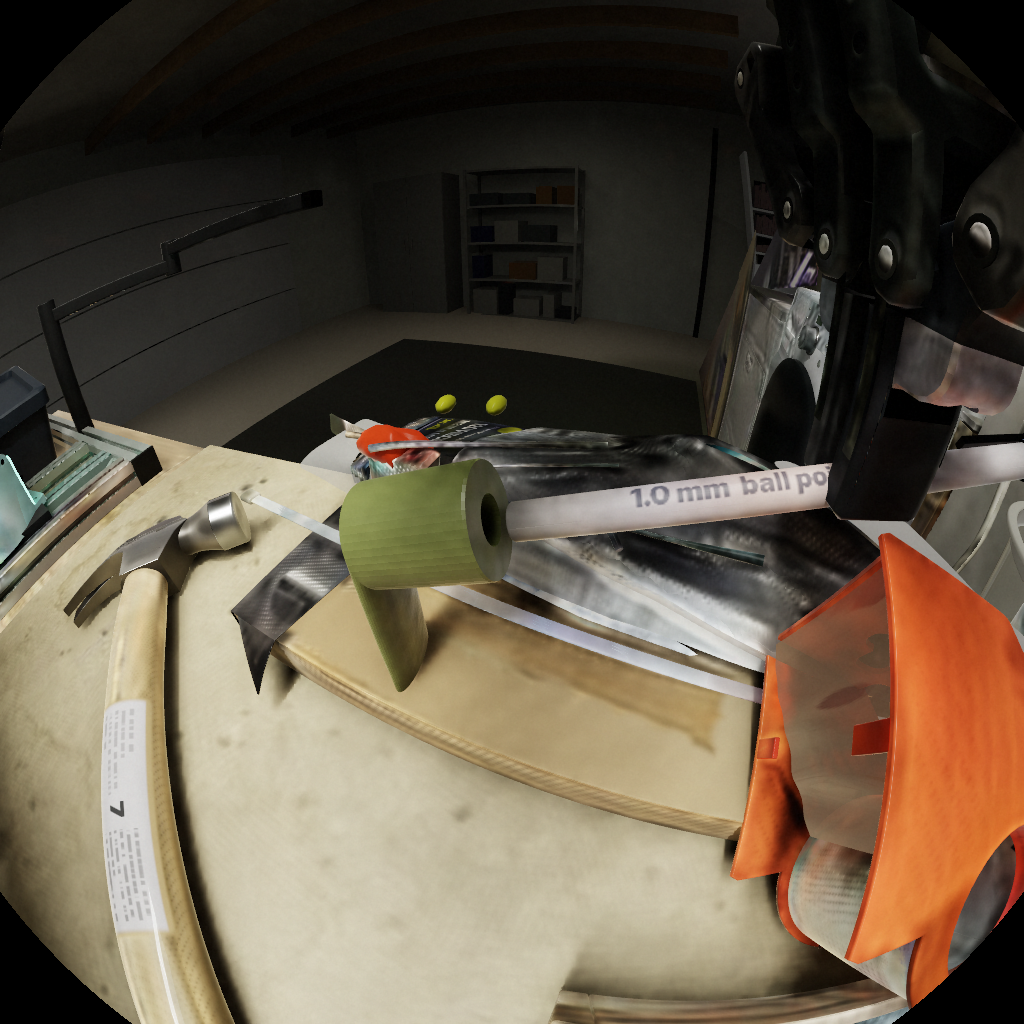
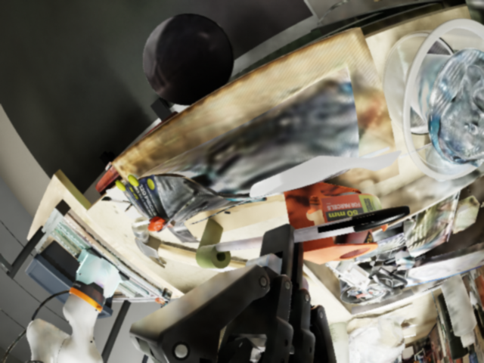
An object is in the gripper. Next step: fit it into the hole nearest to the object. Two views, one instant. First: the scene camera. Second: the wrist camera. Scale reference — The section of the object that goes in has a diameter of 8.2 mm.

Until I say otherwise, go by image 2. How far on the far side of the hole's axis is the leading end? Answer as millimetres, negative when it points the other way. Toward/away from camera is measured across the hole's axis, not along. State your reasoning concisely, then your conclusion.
Image 2: leading end at [219, 247], hole at [221, 256]
Image 1: leading end at [512, 522], hole at [491, 519]
Let g be the gap along the axis, d the offset away from image 2's camera, and s the offset downward in image 2
s ≈ -8.4 mm
In image 2 it looks -1.1 mm out along the axis: 0.58 g + 0.81 d + 0.03 s = -1.1
In image 1 it looks 4.0 mm out along the axis: 0.93 g - 0.11 d - 0.34 s = 4.0
Solving: g = 1.0 mm, d = -1.8 mm
Final answer: -1.8
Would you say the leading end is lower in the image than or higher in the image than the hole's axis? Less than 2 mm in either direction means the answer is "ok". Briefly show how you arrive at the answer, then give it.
Leading end at [219, 247], hole at [221, 256]
Gap along the axis ≈ 1.0 mm
Pushed straight in, it lands at [218, 247]
Its miss has a component of 9.3 px up in the image
Scale that way ≈ 1.1 px/mm
Offset = 9.3 / 1.1 = 8.5 mm
Final answer: higher
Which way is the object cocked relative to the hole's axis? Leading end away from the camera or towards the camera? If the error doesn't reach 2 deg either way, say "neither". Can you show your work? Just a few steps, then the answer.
If it were straight, the object would be seen about 35° from end-on
It's seen about 36° from end-on
Its back end leans 36 - 35 = 1° away from the camera, so its leading end points towards the camera
Final answer: neither
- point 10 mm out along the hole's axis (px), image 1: [544, 512]
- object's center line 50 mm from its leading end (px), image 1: [766, 493]
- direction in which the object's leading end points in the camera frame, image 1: [-0.94, 0.11, 0.32]
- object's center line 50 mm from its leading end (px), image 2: [259, 242]
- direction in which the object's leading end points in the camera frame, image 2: [-0.67, 0.30, 0.68]
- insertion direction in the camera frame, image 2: [-0.65, 0.30, 0.69]
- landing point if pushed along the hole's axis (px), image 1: [507, 522]
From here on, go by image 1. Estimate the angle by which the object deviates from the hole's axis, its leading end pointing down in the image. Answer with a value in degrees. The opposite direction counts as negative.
-1
